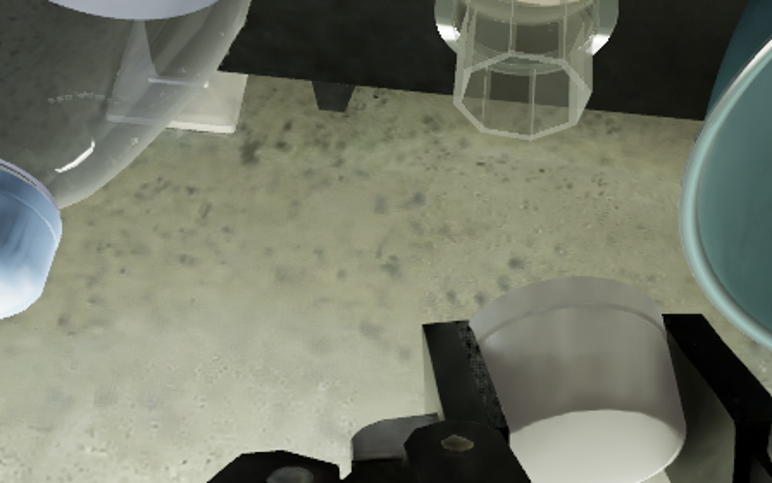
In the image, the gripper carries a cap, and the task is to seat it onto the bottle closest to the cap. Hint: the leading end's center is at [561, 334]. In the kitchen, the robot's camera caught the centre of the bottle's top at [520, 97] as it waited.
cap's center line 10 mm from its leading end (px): [572, 392]
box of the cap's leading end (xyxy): [462, 275, 661, 385]
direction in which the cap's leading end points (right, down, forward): [-0.02, -0.78, 0.62]

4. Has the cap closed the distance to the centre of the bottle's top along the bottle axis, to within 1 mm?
no
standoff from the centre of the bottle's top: 47.0 mm
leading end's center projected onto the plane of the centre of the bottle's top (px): [566, 89]
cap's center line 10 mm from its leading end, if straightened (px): [560, 395]

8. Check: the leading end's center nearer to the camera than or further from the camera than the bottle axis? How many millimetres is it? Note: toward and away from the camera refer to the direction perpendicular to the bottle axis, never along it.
nearer, 2.2 mm

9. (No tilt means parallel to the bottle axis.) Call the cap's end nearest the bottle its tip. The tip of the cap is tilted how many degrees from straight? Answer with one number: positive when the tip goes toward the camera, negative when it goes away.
-5°

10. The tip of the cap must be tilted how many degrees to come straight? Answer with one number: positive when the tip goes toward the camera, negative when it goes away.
+5°

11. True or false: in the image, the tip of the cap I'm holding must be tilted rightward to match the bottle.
True
